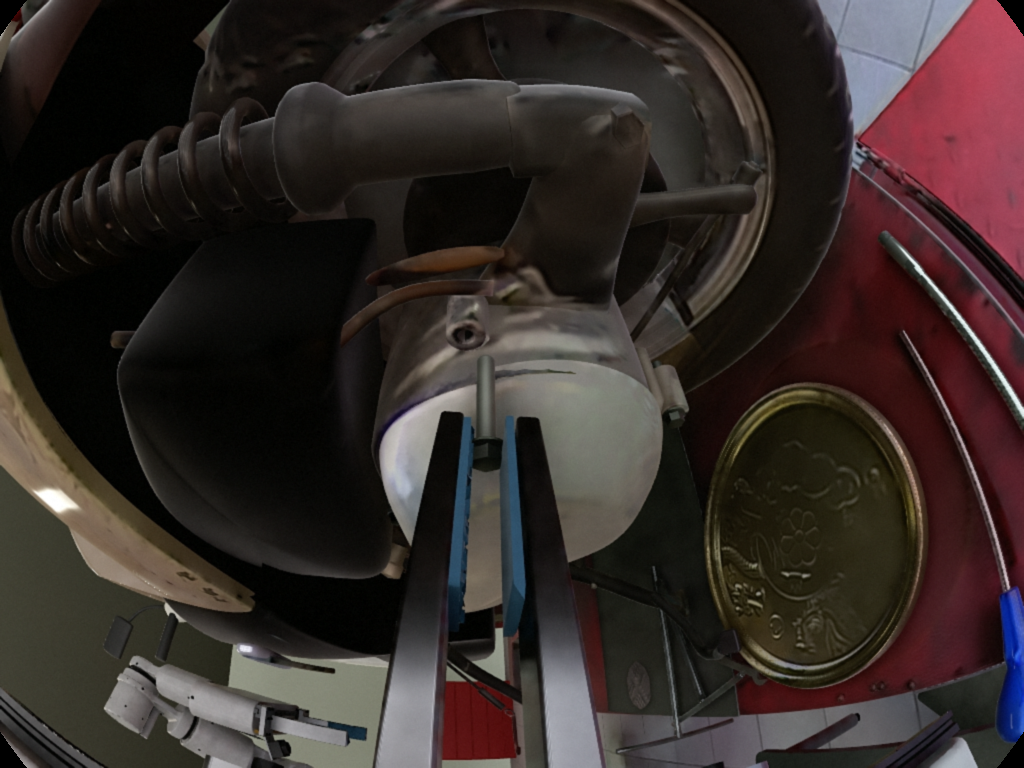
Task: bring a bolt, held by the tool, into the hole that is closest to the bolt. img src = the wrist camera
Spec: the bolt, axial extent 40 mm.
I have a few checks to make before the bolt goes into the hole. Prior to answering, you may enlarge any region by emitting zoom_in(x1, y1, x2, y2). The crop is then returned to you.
zoom_in(410, 250, 590, 430)
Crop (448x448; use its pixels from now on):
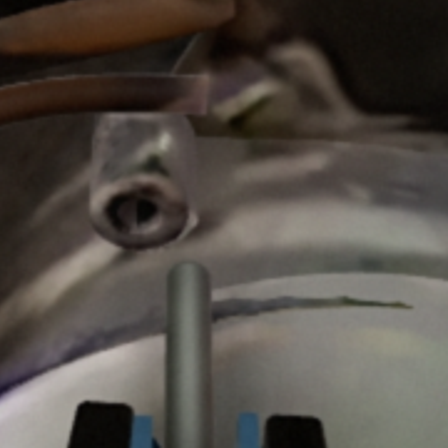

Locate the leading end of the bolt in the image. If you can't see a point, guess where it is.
(188,274)

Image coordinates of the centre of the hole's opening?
(138,216)

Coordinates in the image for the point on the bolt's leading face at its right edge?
(210,274)

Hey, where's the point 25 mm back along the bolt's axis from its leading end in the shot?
(189,427)

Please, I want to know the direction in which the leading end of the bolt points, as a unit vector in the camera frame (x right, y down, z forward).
[-0.04, -0.77, 0.64]

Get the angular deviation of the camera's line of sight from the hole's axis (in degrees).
44 degrees

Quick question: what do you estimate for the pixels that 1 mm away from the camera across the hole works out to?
4.9

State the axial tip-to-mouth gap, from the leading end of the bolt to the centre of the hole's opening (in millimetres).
15.6 mm

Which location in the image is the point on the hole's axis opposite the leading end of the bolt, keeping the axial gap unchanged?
(136,295)

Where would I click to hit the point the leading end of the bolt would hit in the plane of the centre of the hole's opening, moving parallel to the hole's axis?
(187,195)

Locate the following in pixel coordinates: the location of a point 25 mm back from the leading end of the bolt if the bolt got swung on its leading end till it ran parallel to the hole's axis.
(190,427)

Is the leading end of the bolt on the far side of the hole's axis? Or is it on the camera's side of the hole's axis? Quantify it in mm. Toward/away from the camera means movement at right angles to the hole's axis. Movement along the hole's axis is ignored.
camera's side, 4.4 mm

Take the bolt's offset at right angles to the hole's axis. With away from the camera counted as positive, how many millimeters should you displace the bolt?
4.4 mm

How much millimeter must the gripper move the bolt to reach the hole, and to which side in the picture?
7.1 mm to the left

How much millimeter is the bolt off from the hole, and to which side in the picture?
7.1 mm to the right
